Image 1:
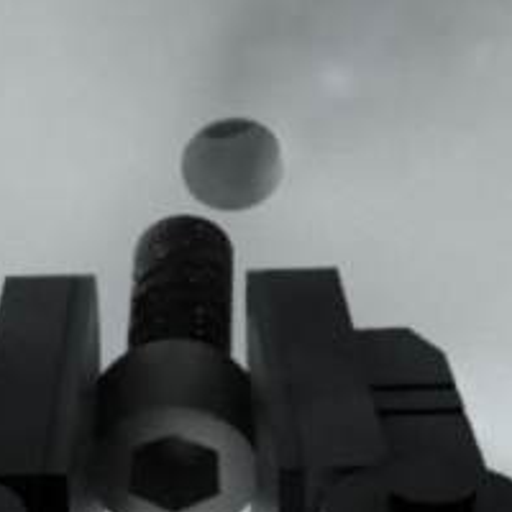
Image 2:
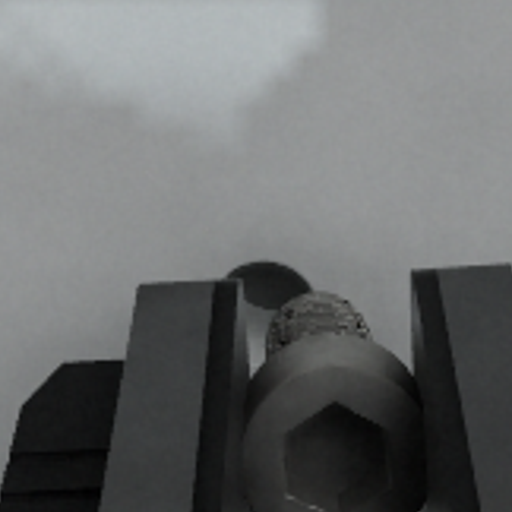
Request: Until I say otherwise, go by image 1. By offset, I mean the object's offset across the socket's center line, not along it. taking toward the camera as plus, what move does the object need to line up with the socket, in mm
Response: +1.0 mm
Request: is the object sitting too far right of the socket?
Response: no
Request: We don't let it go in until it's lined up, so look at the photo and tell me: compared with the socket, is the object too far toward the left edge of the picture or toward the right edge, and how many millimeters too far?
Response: Toward the left edge, 5.4 mm
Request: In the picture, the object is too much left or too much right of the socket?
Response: Too much left
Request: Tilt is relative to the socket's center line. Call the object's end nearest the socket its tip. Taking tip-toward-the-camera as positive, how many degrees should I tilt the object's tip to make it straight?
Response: -4 degrees
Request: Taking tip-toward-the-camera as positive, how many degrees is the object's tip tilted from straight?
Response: 4 degrees
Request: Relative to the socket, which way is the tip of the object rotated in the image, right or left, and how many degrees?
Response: Right, 6 degrees
